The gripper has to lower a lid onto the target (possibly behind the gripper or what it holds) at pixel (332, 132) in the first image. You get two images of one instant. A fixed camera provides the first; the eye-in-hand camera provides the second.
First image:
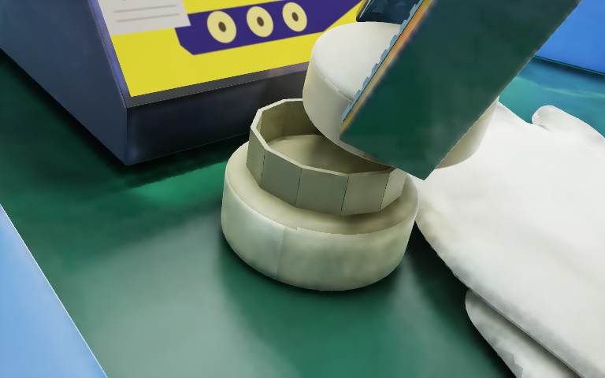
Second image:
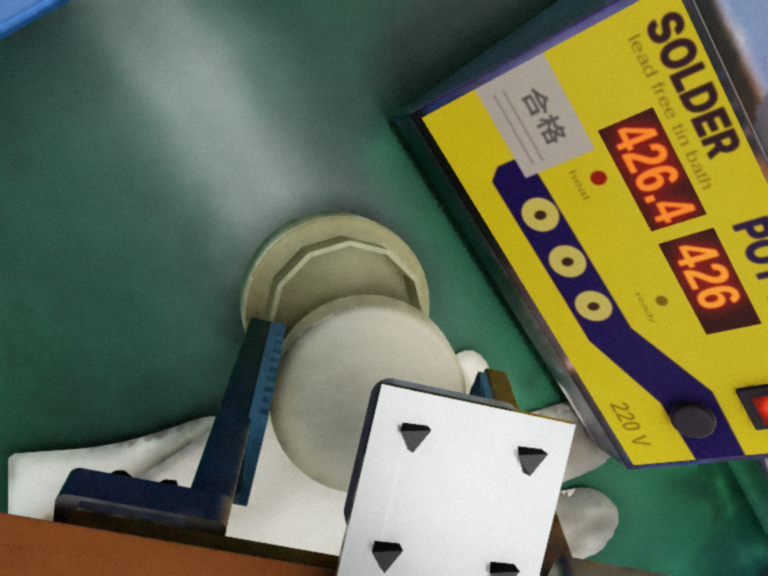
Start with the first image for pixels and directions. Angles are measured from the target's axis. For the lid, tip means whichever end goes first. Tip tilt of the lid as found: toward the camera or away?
As found, the tip is tilted 7.8° away from the camera.
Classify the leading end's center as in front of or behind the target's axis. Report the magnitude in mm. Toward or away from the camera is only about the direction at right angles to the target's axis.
Behind, 8.0 mm
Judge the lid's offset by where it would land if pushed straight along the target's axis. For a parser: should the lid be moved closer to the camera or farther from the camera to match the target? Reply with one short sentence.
It should be moved closer to the camera.
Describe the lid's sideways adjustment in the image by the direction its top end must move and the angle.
Left, 2.8°
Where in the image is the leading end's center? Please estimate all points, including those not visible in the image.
(391, 112)
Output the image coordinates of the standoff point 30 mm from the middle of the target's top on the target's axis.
(352, 29)
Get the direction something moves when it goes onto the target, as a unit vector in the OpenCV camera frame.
[-0.15, 0.83, 0.53]
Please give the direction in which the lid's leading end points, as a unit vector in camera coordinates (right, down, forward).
[-0.17, 0.74, 0.65]
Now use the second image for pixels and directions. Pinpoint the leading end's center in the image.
(364, 384)
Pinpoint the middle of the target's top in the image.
(350, 321)
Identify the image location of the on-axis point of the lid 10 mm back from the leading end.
(367, 396)
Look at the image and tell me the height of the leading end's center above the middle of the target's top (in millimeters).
6.1 mm
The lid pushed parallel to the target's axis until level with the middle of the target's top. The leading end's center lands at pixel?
(360, 378)
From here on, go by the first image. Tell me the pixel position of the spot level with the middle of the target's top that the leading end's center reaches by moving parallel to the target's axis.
(387, 131)
